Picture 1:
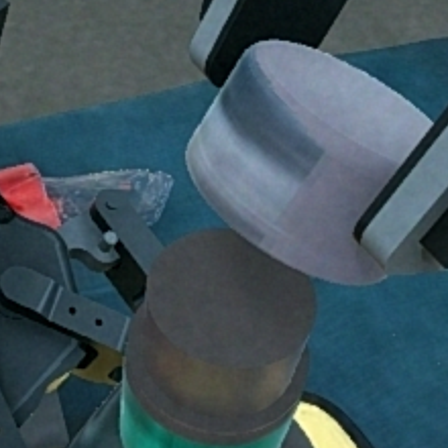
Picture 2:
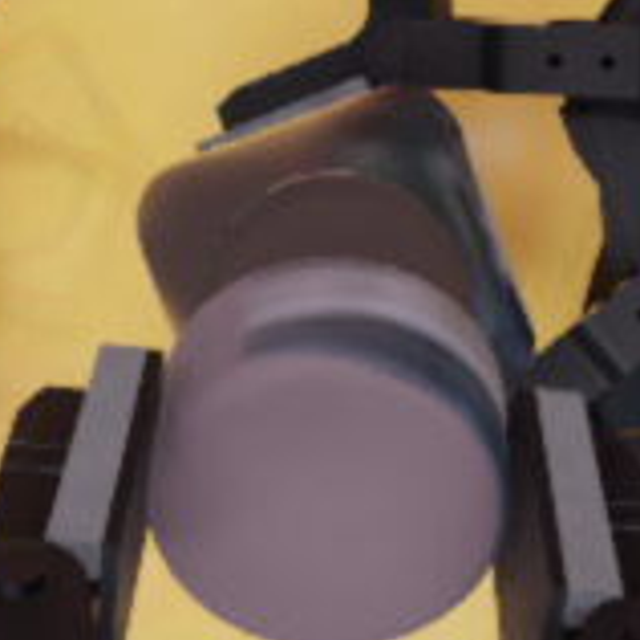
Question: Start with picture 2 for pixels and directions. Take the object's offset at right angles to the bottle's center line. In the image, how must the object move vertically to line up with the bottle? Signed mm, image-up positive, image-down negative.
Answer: +8.2 mm
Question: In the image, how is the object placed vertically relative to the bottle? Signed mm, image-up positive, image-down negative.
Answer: -8.2 mm
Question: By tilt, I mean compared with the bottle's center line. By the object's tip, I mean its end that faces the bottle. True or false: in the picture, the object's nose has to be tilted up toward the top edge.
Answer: False
